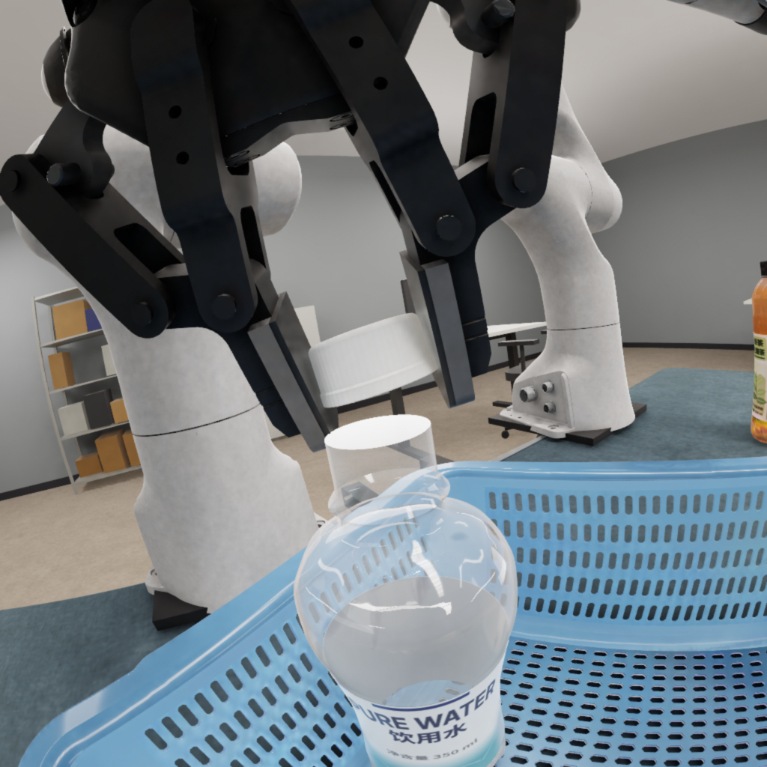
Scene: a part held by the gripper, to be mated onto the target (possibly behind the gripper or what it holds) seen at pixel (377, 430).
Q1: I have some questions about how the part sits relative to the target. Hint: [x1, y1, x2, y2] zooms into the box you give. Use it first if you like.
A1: [270, 300, 500, 530]
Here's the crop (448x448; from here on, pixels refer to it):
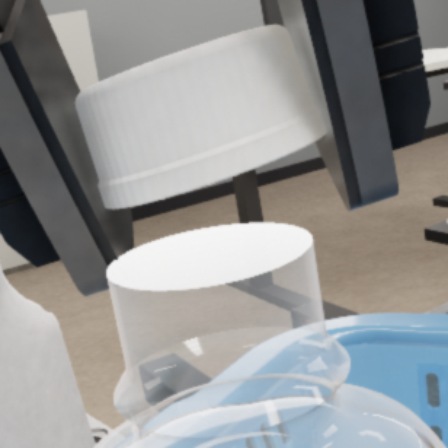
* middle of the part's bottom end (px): [215, 168]
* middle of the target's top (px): [209, 253]
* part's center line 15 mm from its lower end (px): [178, 58]
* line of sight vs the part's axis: 84.2°
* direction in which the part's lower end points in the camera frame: [0.32, 0.94, 0.10]
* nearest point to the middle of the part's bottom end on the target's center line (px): [197, 186]
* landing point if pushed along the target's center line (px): [226, 228]
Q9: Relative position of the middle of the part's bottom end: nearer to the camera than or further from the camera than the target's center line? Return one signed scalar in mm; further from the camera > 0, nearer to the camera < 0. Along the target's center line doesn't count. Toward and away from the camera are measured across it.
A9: 10.3
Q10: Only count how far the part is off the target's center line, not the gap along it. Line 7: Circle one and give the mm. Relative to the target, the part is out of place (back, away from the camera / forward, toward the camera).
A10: Back, away from the camera, 10.3 mm
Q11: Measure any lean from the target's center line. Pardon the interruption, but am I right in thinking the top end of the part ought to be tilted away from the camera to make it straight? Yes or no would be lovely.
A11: No
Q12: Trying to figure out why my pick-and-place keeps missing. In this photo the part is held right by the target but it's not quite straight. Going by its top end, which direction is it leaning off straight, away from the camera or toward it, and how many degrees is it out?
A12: Away from the camera, 3.8°
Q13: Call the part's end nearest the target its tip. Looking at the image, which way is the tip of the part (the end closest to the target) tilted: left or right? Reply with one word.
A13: right
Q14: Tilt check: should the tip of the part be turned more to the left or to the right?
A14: left
